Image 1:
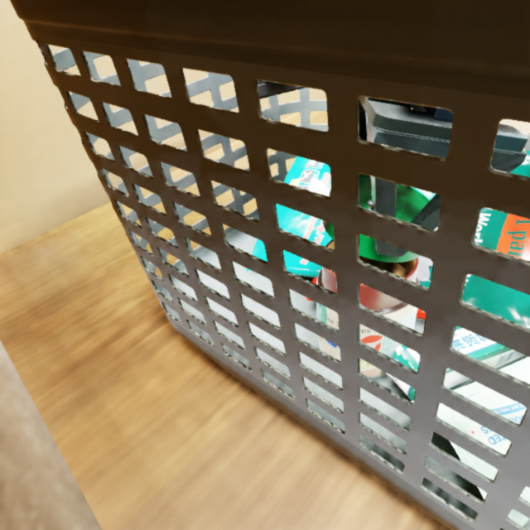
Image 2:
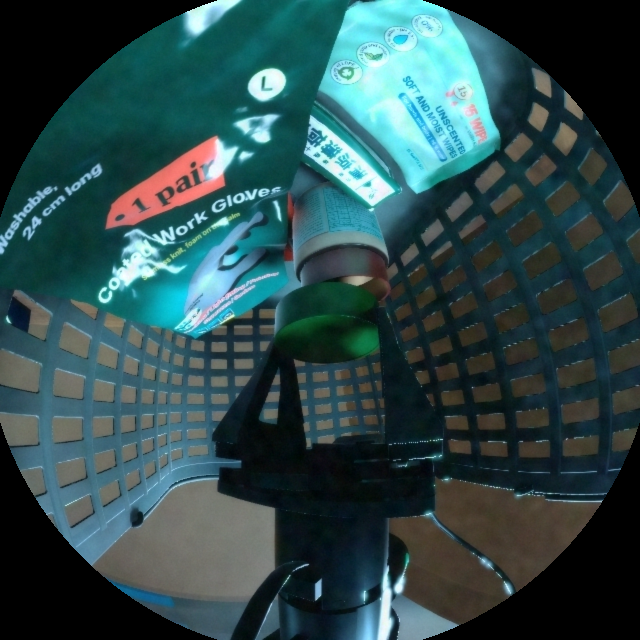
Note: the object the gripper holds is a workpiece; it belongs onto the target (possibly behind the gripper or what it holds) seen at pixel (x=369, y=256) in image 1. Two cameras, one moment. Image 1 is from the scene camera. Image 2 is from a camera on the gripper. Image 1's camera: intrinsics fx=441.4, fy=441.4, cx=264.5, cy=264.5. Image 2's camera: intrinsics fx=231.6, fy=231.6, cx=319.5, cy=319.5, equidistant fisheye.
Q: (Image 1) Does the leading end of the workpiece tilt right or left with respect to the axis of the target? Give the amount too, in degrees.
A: Left, 13 deg
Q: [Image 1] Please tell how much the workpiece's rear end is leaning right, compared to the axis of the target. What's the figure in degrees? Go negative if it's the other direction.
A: +13
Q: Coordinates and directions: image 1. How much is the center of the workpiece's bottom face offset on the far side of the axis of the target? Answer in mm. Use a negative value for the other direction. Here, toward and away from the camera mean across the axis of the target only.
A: +13.8
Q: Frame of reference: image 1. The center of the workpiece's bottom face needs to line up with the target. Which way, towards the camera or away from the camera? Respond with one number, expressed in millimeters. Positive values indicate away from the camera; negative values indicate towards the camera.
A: -13.8
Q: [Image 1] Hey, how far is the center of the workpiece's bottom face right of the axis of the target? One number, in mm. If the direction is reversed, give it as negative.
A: +1.8
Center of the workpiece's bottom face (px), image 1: x=374, y=228
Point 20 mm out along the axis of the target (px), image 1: x=371, y=229
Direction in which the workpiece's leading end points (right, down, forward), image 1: [-0.14, 0.76, 0.63]
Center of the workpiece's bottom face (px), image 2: x=328, y=315
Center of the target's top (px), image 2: x=346, y=297
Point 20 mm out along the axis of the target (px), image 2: x=351, y=325
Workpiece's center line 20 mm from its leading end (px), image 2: x=329, y=344
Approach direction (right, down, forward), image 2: [-0.10, -0.94, 0.32]
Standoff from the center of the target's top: 11.6 mm
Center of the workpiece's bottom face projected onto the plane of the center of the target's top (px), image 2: x=326, y=299
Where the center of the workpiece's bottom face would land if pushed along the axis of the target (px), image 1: x=373, y=243
